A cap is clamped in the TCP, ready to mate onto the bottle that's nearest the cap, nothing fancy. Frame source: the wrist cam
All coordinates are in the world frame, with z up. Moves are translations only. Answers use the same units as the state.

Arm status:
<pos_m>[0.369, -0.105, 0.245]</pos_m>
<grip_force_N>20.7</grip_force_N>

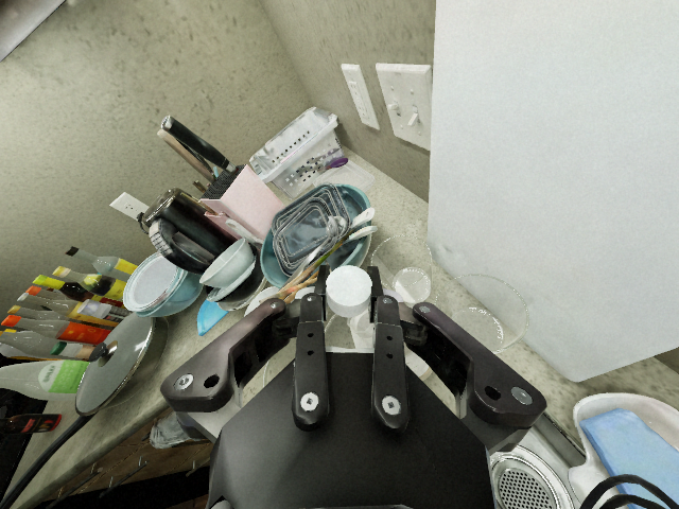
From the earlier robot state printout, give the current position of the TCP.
[0.369, -0.105, 0.245]
